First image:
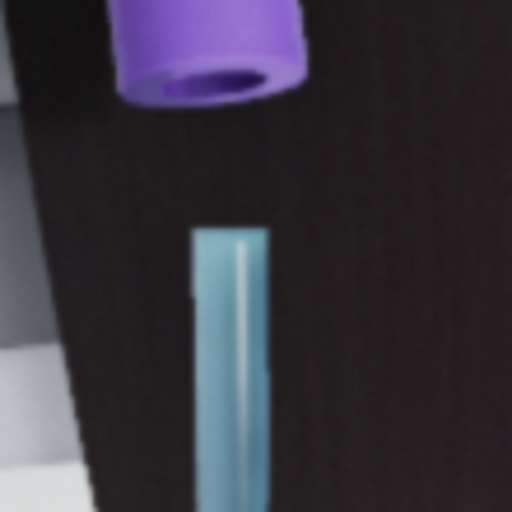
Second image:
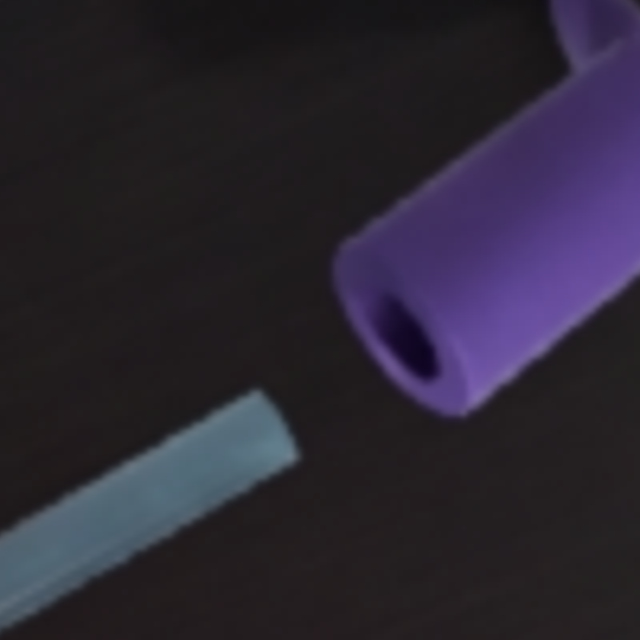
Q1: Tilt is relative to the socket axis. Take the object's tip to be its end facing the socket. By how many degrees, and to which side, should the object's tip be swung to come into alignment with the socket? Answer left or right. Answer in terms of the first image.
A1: 5.9 degrees, left
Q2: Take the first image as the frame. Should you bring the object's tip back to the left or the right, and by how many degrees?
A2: The left, 5.9°
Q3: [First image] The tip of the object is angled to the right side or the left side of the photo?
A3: It is angled to the right side.
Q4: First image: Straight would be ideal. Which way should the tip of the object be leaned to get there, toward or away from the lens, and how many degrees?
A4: Away from the lens, 3.7°
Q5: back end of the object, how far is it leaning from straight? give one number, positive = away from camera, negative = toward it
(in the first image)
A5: +3.7°
